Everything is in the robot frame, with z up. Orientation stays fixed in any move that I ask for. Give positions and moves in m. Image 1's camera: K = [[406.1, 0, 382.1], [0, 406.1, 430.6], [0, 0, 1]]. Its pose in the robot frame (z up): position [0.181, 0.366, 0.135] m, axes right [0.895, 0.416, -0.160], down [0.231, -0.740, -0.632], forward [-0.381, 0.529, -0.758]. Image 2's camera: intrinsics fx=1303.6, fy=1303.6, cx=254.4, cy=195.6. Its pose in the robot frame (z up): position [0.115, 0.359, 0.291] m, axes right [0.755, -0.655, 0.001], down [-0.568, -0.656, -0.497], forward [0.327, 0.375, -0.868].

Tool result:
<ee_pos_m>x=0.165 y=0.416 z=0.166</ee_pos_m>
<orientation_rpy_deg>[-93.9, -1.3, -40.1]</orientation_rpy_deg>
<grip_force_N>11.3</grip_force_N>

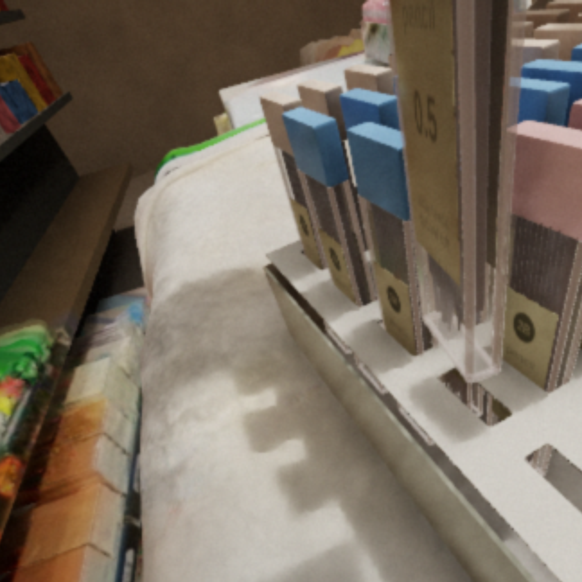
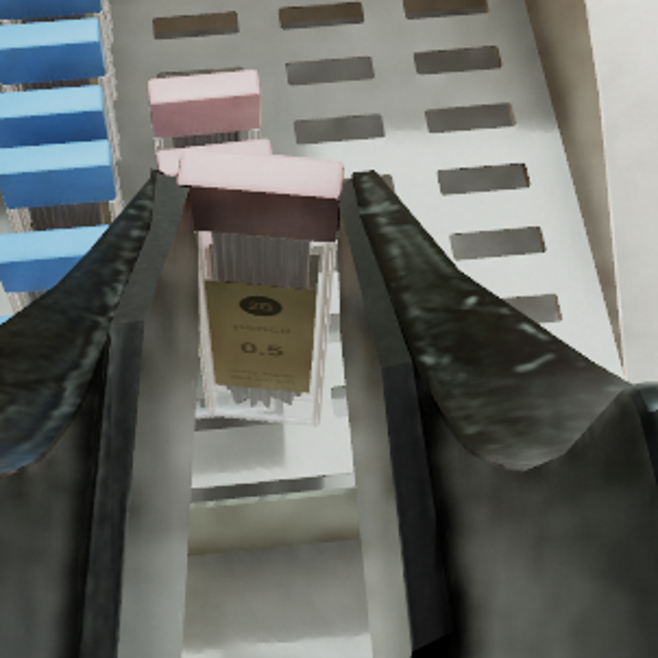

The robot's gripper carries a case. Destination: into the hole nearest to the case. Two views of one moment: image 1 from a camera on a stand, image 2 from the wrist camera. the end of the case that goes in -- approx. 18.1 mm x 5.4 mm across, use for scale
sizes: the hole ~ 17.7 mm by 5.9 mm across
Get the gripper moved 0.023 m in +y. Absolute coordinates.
x=0.165 y=0.439 z=0.166

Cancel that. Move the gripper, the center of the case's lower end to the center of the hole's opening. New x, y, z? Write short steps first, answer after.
Now at x=0.165 y=0.416 z=0.166
Move by x=0.000 y=0.008 z=-0.019
x: 0.165 + 0.000 = 0.165
y: 0.416 + 0.008 = 0.424
z: 0.166 - 0.019 = 0.147
Final answer: x=0.165 y=0.424 z=0.147
